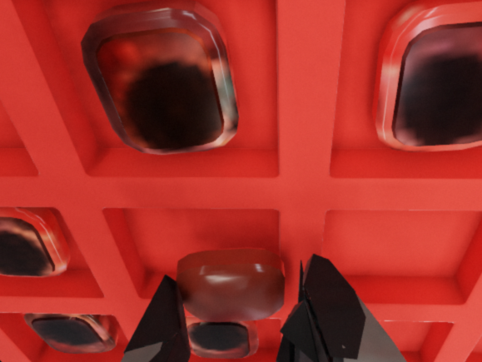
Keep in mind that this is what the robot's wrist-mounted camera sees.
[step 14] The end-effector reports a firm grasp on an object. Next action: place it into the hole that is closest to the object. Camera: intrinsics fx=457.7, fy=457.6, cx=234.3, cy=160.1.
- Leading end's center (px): x=231, y=273
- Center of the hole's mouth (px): x=200, y=260
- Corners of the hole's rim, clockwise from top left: x=100, y=208, x=282, y=207, x=280, y=302, x=138, y=301
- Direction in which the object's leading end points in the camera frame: [-0.02, -0.77, 0.64]
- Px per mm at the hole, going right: 3.1
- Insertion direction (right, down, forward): [0.04, -0.69, 0.72]
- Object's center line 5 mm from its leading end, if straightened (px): x=231, y=287
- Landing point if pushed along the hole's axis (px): x=232, y=266
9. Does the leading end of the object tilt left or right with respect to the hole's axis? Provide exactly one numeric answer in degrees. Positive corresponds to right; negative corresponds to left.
-4
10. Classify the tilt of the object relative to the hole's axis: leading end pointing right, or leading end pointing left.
Left
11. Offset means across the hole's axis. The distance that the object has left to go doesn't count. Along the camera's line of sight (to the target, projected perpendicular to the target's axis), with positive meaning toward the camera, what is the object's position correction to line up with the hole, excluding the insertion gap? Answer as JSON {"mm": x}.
{"mm": 2}
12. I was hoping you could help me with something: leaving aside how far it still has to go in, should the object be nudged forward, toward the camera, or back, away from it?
forward
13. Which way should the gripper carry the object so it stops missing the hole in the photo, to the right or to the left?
It should carry it to the left.
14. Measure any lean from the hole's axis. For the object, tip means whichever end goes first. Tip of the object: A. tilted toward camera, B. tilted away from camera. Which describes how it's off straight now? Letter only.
A
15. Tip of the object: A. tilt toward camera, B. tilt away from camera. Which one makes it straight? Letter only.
B
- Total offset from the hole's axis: 11 mm
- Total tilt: 7°
